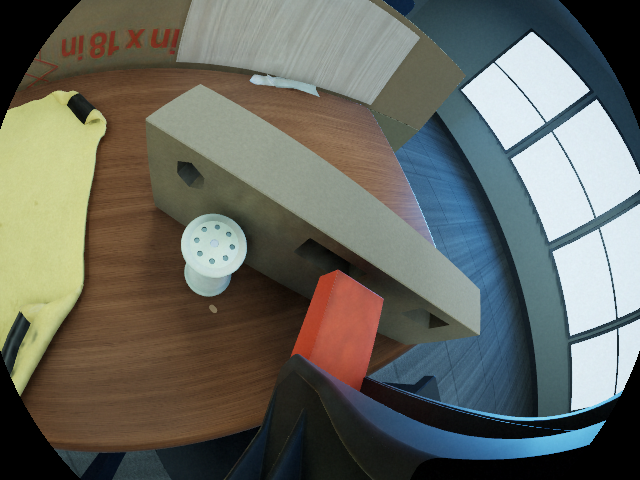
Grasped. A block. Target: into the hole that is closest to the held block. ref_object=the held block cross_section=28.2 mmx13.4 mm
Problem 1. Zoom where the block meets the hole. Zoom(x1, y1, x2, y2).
zoom(280, 210, 470, 400)
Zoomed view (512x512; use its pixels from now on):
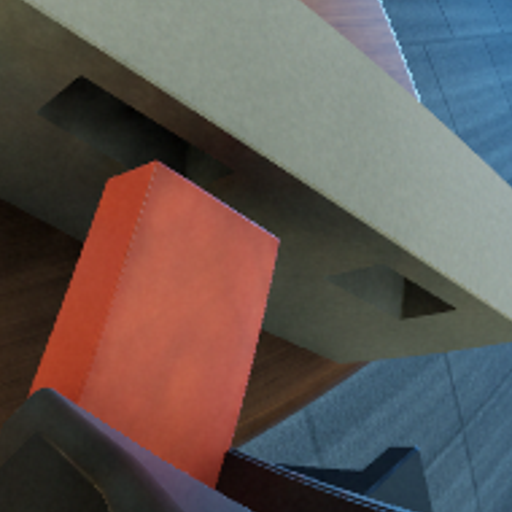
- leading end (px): (196, 209)
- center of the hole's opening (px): (134, 142)
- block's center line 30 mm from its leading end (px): (144, 383)
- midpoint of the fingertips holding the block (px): (115, 437)
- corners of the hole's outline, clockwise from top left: (34, 112), (81, 74), (236, 172), (176, 195)
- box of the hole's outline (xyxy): [34, 74, 236, 195]
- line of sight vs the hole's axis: 60.6°
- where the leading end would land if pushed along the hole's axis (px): (209, 160)

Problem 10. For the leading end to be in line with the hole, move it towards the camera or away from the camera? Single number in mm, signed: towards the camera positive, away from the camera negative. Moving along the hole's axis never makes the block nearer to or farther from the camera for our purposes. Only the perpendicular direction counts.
-1.4

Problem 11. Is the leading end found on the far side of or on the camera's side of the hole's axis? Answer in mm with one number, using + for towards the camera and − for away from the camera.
1.4

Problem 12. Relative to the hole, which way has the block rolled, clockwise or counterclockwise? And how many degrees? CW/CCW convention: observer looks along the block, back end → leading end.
clockwise, 3.5°

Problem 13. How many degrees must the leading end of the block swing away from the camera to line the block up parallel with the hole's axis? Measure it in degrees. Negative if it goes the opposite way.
-0.3

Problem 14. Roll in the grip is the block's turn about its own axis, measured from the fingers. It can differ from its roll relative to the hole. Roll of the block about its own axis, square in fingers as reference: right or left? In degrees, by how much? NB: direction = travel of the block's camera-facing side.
right, 6.5°

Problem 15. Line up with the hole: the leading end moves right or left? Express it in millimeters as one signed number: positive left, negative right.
13.4

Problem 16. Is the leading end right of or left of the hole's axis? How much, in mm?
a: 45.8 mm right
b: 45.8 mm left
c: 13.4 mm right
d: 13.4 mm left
c
